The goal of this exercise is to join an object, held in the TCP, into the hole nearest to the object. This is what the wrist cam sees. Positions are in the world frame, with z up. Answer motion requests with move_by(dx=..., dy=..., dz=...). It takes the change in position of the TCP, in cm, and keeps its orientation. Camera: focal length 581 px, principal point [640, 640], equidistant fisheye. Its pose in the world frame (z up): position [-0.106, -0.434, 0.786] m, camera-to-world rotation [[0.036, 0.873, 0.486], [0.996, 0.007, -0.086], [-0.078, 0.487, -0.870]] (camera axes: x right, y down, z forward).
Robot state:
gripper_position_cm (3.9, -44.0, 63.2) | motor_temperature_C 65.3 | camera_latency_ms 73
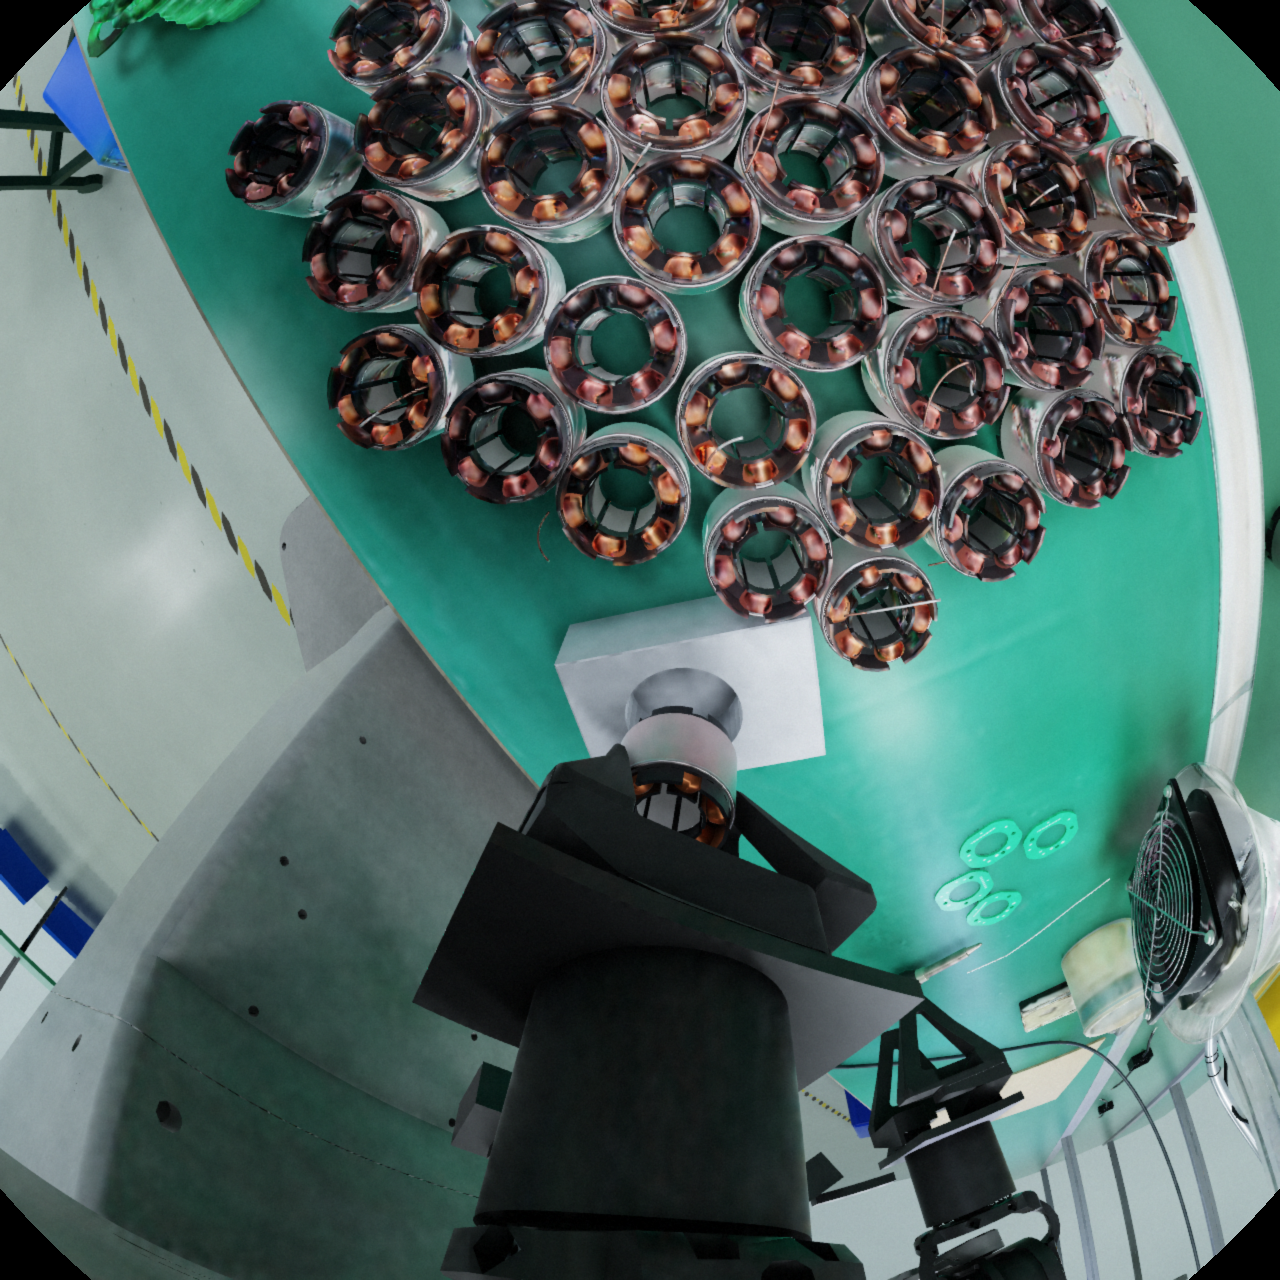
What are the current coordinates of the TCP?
(3.9, -44.0, 63.2)
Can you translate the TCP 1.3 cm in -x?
move_by(dx=-1.3, dy=0.0, dz=0.0)
